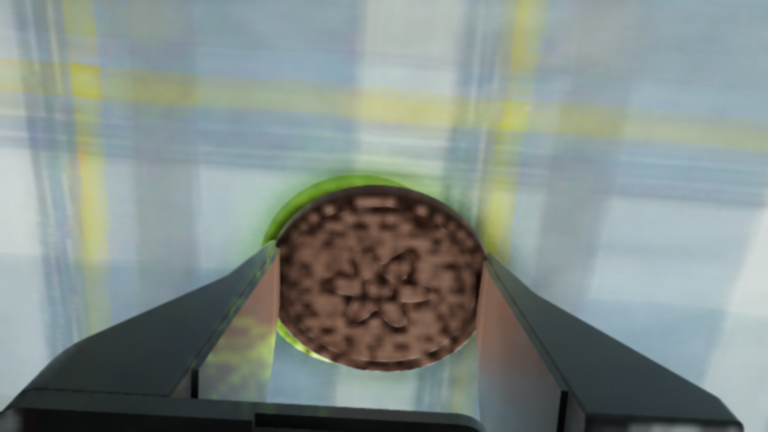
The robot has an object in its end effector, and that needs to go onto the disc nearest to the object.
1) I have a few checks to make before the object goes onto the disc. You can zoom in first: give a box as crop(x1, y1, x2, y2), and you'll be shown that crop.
crop(200, 12, 620, 432)
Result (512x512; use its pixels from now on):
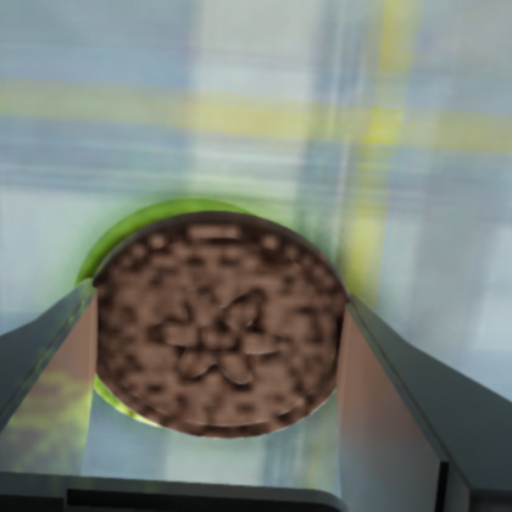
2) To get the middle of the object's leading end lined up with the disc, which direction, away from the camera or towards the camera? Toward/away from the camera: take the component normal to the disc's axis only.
Away
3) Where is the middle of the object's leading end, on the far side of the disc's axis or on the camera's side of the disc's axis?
Camera's side
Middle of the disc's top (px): (191, 329)
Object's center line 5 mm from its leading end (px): (218, 334)
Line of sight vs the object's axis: 31°
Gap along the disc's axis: 2 mm
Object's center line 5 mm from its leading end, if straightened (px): (218, 334)
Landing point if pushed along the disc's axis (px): (219, 315)
